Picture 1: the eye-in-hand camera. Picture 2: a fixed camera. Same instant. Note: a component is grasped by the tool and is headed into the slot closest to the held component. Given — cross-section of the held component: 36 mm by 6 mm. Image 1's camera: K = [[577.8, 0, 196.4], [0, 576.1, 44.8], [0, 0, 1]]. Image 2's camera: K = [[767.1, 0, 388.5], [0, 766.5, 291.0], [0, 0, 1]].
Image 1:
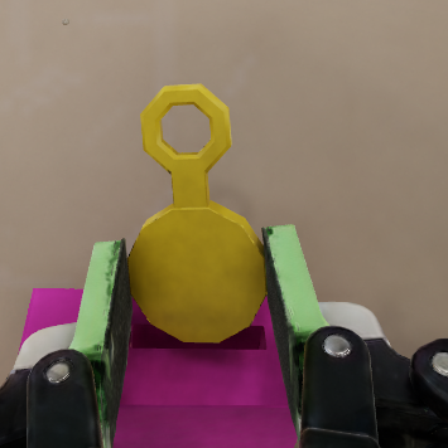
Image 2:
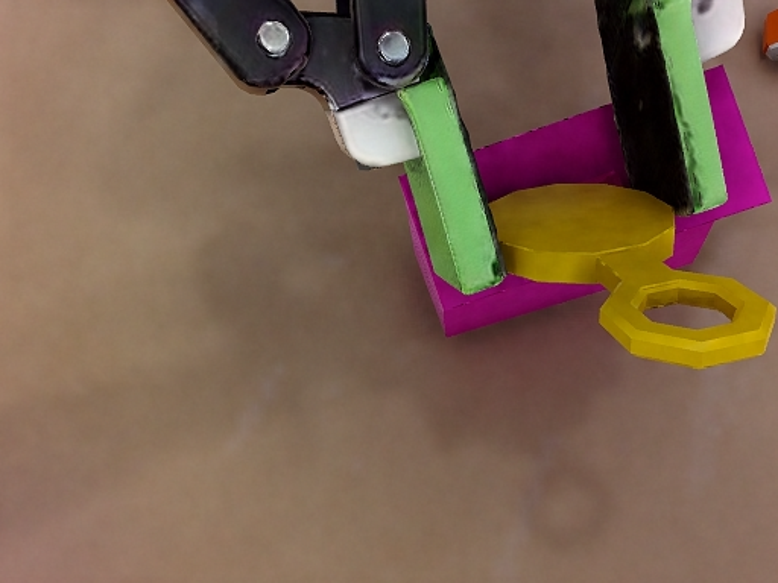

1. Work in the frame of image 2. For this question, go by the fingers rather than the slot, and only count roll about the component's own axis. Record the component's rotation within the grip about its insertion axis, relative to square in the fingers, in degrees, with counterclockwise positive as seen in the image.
-10°

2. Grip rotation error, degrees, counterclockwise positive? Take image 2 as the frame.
-10°

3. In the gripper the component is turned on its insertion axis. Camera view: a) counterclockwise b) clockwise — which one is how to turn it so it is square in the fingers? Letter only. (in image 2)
a

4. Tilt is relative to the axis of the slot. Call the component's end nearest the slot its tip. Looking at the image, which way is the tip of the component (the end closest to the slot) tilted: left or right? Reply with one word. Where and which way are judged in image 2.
left

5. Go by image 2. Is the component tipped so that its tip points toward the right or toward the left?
Its tip points toward the left.

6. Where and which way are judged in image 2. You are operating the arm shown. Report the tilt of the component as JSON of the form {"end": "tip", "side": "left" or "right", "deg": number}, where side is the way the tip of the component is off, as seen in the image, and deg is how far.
{"end": "tip", "side": "left", "deg": 16}

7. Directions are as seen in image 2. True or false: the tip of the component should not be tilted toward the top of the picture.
True

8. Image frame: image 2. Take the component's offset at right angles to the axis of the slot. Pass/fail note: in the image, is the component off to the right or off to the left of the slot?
Off to the left

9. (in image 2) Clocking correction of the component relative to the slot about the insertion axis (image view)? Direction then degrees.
CCW 11 deg

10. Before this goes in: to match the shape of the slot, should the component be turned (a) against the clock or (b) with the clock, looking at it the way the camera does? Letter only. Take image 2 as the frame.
a

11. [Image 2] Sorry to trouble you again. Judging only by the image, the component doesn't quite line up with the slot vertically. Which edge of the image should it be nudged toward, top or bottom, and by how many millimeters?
Bottom, 2 mm

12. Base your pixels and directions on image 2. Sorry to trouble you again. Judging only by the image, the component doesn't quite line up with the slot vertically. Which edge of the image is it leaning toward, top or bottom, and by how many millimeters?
Top, 2 mm
